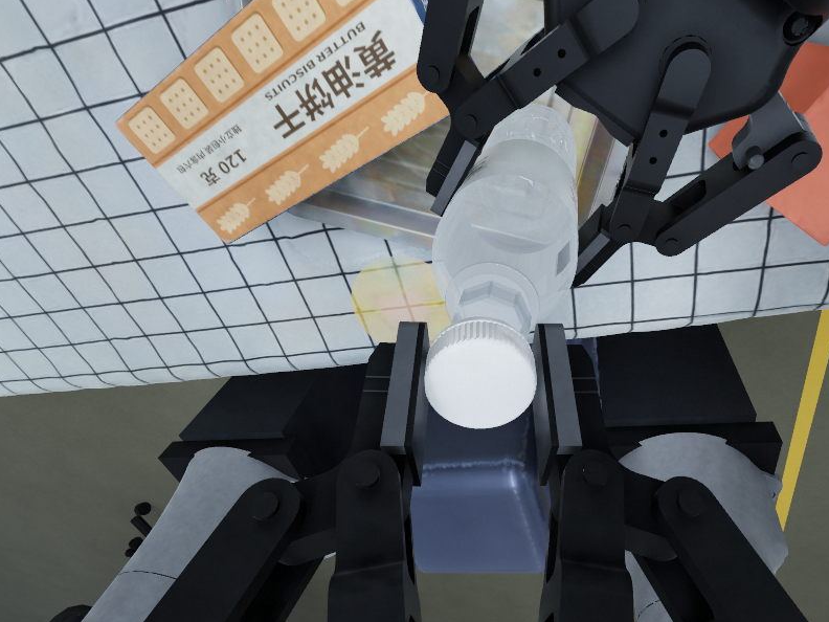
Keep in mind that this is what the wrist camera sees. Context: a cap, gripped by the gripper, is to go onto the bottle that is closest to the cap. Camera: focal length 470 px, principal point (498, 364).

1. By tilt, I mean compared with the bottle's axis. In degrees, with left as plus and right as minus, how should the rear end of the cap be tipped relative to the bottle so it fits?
+8°
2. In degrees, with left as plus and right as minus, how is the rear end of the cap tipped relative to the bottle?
-8°
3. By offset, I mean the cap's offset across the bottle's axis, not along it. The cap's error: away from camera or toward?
Away from the camera.
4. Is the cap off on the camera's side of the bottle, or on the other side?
the other side
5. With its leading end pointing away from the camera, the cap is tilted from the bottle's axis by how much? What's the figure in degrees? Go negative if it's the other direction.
6
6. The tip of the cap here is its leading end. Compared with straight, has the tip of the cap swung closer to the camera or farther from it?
farther
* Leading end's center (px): (480, 362)
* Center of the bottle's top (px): (489, 328)
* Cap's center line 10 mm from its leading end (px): (480, 383)
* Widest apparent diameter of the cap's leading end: 105 px
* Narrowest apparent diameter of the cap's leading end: 87 px
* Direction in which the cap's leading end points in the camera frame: [-0.03, -0.56, 0.83]
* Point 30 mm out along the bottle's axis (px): (473, 393)
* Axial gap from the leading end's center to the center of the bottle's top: 15.9 mm
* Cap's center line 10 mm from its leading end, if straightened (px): (474, 385)
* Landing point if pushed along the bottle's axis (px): (488, 330)
